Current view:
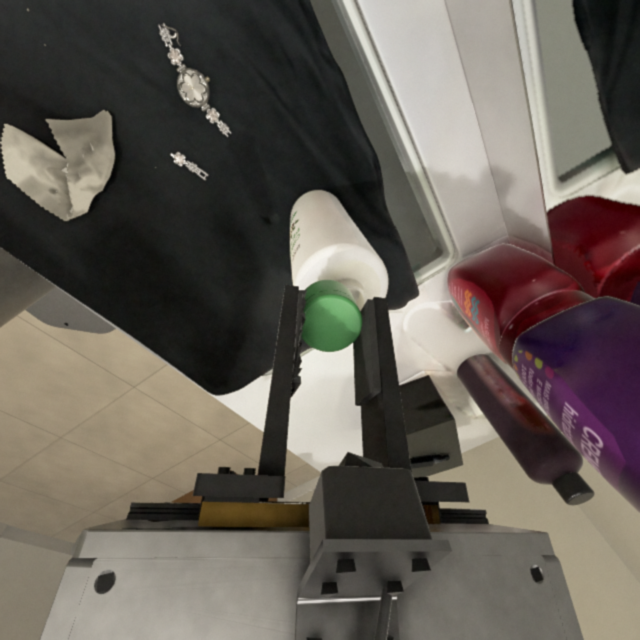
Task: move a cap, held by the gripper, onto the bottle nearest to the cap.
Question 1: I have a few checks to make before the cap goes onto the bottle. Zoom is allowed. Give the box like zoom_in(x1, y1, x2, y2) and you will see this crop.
zoom_in(240, 200, 390, 350)
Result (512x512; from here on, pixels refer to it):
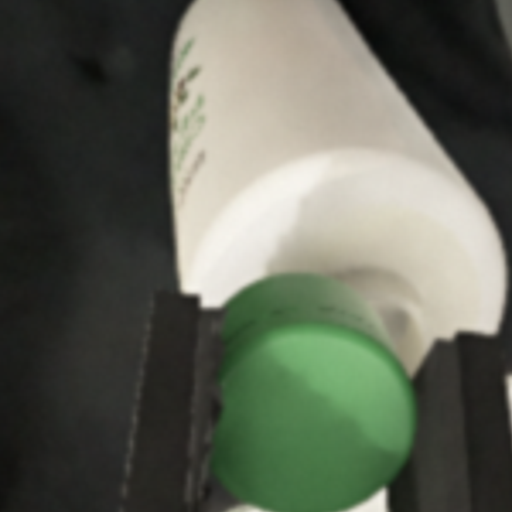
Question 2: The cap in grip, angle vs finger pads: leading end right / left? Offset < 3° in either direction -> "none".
none
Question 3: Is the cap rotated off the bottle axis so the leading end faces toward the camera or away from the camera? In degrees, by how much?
Away, 9°
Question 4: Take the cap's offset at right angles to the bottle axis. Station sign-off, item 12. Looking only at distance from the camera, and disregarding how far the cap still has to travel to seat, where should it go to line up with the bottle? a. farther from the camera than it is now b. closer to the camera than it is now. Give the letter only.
a
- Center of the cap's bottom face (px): [294, 362]
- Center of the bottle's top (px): [366, 353]
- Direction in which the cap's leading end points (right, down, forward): [-0.07, -0.42, 0.90]
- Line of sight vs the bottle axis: 32°
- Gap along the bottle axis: 16.8 mm
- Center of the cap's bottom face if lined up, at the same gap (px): [385, 401]
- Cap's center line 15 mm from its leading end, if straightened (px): [307, 411]
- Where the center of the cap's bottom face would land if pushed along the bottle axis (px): [281, 315]
